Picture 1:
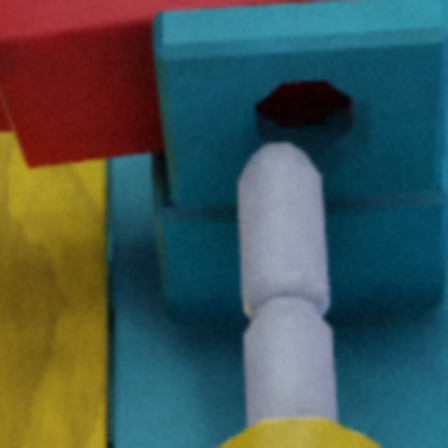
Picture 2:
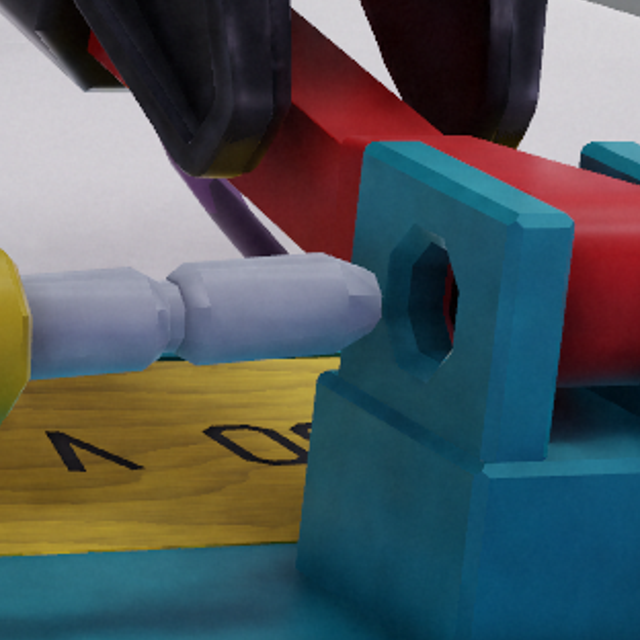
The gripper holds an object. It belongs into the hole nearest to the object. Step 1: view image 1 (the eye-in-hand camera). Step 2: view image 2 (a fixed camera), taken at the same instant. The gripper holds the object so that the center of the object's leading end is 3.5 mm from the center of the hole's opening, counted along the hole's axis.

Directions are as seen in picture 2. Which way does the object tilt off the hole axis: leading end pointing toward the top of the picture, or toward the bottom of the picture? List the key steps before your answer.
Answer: Leading end at (370, 299)
30 mm back along its center line: (39, 326)
If it were straight, that would be at (40, 305)
The difference has a component of 21.1 px toward the bottom of the picture
At about 12.29 px/mm, that's 21.1 / 12.29 = 1.7 mm
Its rear end leans asin(1.7 / 30) = 3° that way, so its leading end points toward the top of the picture
Final answer: Up
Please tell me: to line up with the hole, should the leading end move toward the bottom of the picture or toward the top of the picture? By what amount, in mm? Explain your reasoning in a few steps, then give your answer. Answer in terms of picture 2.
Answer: Leading end at (370, 299), hole at (422, 302)
Gap along the axis ≈ 3.5 mm
Pushed straight in, it lands at (406, 298)
Its miss has a component of 4.2 px toward the top of the picture
Scale that way ≈ 11.82 px/mm
Offset = 4.2 / 11.82 = 0.4 mm
Final answer: Down, 0.4 mm
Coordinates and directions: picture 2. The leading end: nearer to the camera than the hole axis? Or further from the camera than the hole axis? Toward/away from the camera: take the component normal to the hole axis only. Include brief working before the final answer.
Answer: Picture 2: leading end at (370, 299), hole at (422, 302)
Picture 1: leading end at (278, 158), hole at (305, 127)
Let g be the gap along the axis, d the offset away from picture 2's camera, and s the offset downward in picture 2
s ≈ -0.4 mm
In picture 2 it looks 4.4 mm out along the axis: 0.89 g + 0.46 d = 4.4
In picture 1 it looks -2.9 mm across the axis (right is positive): -0.97 d + 0.23 s = -2.9
Solving: g = 3.4 mm, d = 2.9 mm
Final answer: Further
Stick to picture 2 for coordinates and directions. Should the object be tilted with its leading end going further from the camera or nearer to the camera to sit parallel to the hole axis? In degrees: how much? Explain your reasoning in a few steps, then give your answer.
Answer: If it were straight, the object would be seen about 63° from end-on
It's seen about 64° from end-on
Its rear end leans 64 - 63 = 1° further from the camera, so its leading end points nearer to the camera
Final answer: Further, 1 degree
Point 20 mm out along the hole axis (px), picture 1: (315, 287)
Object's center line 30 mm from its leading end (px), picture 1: (292, 422)
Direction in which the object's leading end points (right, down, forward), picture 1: [-0.04, -0.89, 0.45]
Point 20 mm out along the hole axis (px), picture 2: (206, 306)
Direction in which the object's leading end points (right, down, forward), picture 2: [0.85, -0.05, 0.53]
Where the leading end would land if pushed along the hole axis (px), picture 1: (277, 131)
